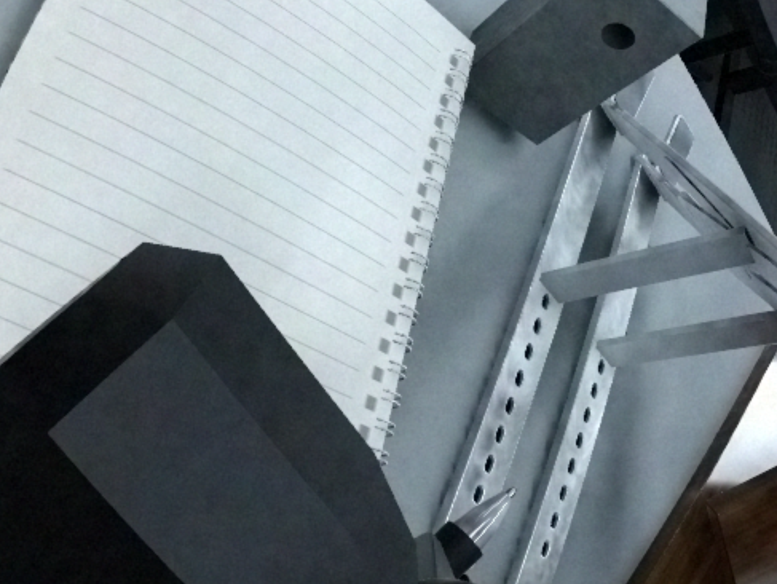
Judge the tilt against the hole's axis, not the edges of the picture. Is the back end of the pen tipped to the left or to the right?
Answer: left
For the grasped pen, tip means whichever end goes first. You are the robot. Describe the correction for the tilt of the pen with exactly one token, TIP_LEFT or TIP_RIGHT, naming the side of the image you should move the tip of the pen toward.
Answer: TIP_LEFT
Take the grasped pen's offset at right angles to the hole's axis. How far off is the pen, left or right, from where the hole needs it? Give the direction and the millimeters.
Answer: 2 mm right
